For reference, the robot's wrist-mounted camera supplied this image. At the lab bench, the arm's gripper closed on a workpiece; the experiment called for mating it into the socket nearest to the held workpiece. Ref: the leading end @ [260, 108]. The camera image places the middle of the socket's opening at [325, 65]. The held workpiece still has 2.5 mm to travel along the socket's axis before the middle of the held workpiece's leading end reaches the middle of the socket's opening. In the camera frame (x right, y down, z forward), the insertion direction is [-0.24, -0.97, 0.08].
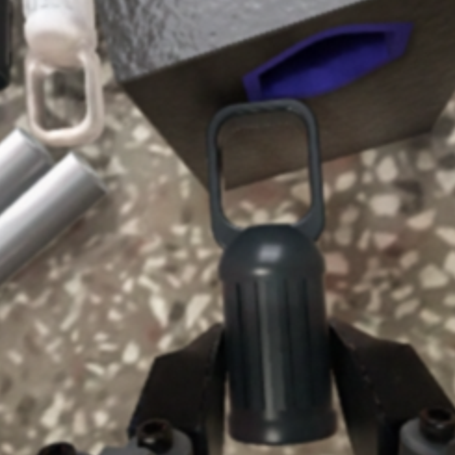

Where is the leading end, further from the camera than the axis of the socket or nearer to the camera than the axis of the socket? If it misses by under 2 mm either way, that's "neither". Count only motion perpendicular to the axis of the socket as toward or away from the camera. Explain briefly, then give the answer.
Leading end at [260, 108], socket at [325, 65]
Gap along the axis ≈ 2.5 mm
Pushed straight in, it lands at [257, 99]
Its miss has a component of 9.5 px further from the camera
Scale that way ≈ 1.82 px/mm
Offset = 9.5 / 1.82 = 5.2 mm
Answer: Further
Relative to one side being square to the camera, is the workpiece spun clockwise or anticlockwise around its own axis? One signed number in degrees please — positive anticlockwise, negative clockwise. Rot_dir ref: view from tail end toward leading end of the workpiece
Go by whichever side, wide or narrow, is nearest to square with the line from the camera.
2
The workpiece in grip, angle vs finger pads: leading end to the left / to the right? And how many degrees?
1 degree left
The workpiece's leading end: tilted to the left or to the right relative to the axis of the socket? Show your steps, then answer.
Leading end at [260, 108]
50 mm back along its center line: [273, 303]
If it were straight, that would be at [308, 297]
The difference has a component of 35.2 px to the left
At about 4.01 px/mm, that's 35.2 / 4.01 = 8.8 mm
Its tail end leans asin(8.8 / 50) = 10° that way, so its leading end points to the right
Answer: Right
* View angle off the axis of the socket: 65 degrees
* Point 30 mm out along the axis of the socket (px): [357, 185]
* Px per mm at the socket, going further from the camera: 2.0
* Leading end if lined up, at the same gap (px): [327, 75]
